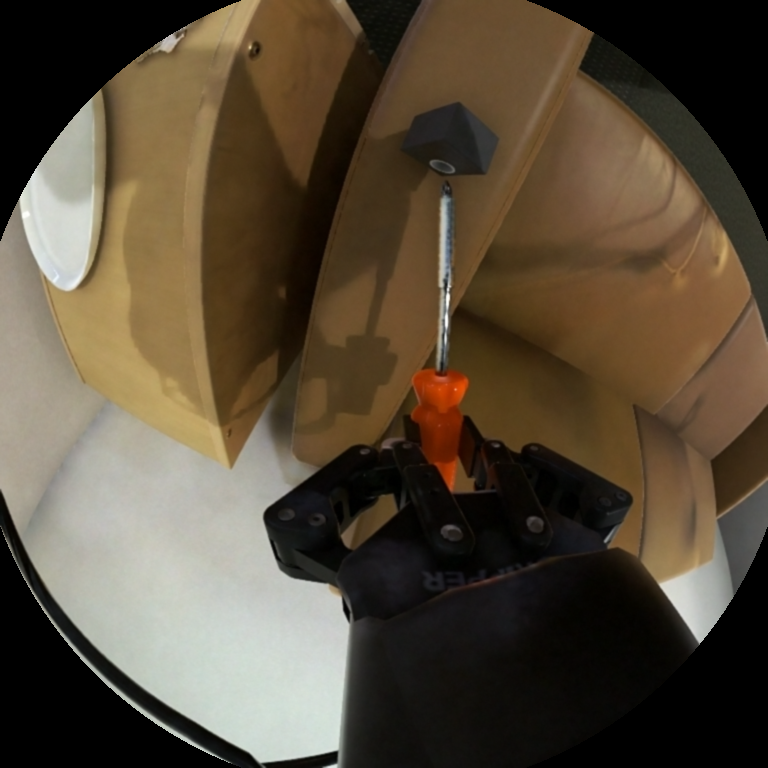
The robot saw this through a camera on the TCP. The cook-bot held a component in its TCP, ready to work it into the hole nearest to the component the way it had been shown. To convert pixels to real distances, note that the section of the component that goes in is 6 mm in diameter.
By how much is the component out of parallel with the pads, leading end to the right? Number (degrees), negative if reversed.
-1
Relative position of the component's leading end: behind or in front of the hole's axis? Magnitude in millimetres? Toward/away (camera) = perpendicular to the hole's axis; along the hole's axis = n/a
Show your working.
Leading end at (446, 180), hole at (442, 166)
Gap along the axis ≈ 4.1 mm
Pushed straight in, it lands at (448, 174)
Its miss has a component of 4.6 px away from the viewer
Scale that way ≈ 0.72 px/mm
Offset = 4.6 / 0.72 = 6.4 mm
Answer: behind, 6.4 mm
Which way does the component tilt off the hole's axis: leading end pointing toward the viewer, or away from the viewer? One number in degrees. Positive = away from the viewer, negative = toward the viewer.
+2
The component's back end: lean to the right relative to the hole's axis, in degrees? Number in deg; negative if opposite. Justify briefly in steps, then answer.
Leading end at (446, 180)
50 mm back along its center line: (446, 272)
If it were straight, that would be at (413, 265)
The difference has a component of 32.7 px to the right
At about 2.0 px/mm, that's 32.7 / 2.0 = 16.4 mm
Its back end leans asin(16.4 / 50) = 19° that way, so its leading end points to the left
Answer: +19
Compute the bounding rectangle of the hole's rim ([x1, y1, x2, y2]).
[431, 161, 453, 172]
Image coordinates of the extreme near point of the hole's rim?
(443, 162)
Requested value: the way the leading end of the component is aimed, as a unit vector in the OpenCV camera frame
[0.01, -0.94, -0.33]
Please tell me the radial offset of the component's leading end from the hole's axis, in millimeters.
7.7 mm
